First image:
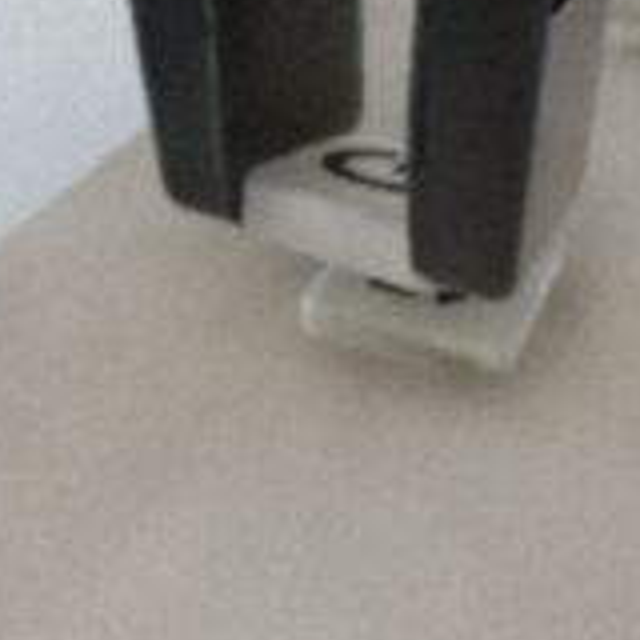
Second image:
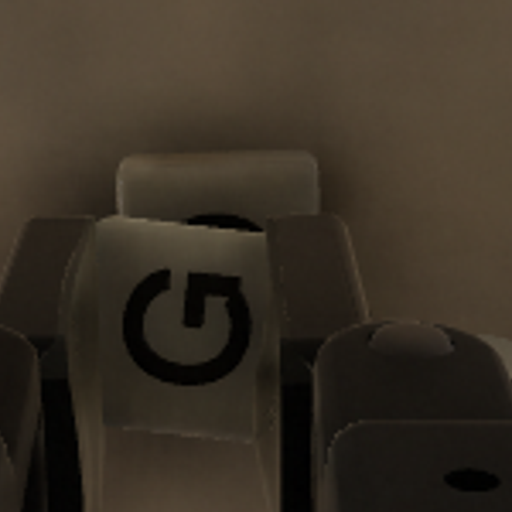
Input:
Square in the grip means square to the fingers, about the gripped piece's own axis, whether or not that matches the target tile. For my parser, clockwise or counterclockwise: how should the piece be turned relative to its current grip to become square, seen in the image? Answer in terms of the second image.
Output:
counterclockwise

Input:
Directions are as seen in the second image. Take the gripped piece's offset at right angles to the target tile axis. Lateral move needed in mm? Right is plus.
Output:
2.6 mm

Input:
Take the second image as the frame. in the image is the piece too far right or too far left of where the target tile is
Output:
too far left

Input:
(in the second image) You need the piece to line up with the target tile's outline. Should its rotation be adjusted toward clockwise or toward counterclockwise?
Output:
It should be adjusted toward counterclockwise.

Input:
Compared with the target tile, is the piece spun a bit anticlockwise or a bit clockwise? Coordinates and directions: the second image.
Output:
clockwise

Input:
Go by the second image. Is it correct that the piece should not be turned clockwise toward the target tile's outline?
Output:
Yes

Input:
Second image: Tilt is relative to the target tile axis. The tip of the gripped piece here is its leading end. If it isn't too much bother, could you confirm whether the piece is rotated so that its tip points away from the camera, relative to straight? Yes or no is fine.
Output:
Yes

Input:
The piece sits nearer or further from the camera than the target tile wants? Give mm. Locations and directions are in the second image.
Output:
Further, 4.7 mm.

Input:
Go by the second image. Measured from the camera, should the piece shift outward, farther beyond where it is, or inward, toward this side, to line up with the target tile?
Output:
Inward
